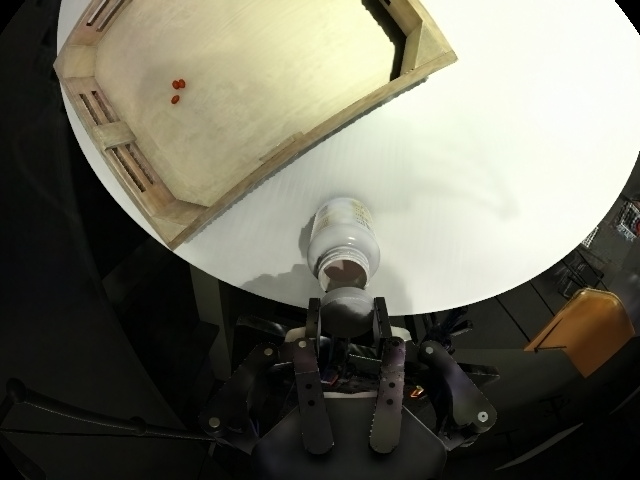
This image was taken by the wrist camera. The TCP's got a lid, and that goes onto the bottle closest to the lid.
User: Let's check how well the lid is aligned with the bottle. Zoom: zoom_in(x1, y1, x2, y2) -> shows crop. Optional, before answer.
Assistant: zoom_in(270, 220, 420, 370)
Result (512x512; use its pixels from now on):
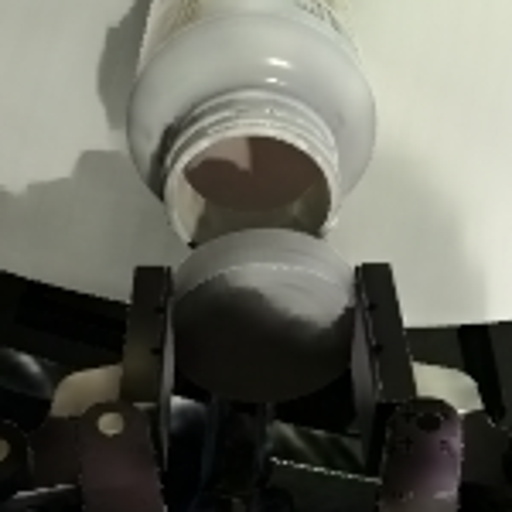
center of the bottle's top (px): (251, 202)
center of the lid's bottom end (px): (263, 301)
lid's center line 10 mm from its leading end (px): (264, 335)
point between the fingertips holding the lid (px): (263, 298)
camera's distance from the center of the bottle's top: 17.8 cm
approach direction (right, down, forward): [0.07, -0.47, 0.88]
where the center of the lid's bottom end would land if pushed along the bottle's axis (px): (263, 285)
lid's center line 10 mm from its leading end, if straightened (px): (263, 335)

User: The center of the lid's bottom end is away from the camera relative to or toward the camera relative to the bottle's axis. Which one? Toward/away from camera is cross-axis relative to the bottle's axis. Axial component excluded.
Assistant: away

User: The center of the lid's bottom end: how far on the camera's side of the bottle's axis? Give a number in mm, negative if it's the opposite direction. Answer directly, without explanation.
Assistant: -22.1

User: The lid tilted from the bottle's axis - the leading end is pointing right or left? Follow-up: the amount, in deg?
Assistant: 0.5° left

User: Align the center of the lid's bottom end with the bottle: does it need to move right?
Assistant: no

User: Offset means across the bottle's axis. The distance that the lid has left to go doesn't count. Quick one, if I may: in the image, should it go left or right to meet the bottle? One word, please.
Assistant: left
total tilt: 0.5°
